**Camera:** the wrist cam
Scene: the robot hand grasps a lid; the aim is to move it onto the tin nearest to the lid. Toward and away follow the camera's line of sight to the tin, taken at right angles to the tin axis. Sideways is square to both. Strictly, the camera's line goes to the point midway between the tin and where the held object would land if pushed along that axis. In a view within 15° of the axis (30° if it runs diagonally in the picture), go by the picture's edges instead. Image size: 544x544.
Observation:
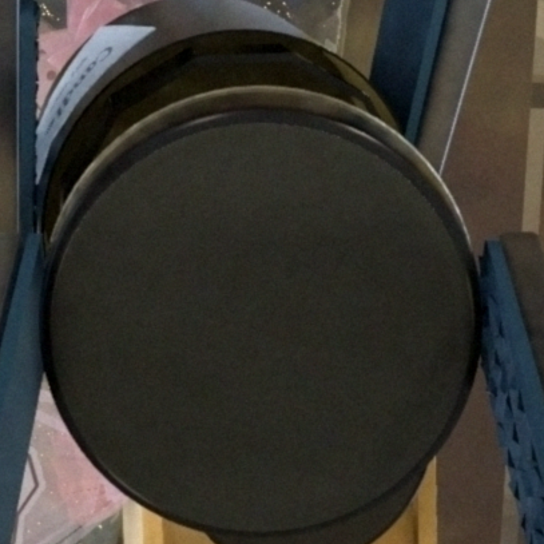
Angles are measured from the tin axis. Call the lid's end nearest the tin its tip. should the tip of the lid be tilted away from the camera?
no
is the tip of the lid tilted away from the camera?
yes
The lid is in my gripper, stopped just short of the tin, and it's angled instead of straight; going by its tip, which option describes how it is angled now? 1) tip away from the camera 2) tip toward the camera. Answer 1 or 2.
1
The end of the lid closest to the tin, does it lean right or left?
It leans right.
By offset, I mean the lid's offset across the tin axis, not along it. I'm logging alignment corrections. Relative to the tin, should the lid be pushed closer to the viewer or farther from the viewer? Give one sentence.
It should be pushed closer to the viewer.
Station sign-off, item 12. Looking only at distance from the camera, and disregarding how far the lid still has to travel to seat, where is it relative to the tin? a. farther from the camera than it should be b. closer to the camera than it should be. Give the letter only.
a
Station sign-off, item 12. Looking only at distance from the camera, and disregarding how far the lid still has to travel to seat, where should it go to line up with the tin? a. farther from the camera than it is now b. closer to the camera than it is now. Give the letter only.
b
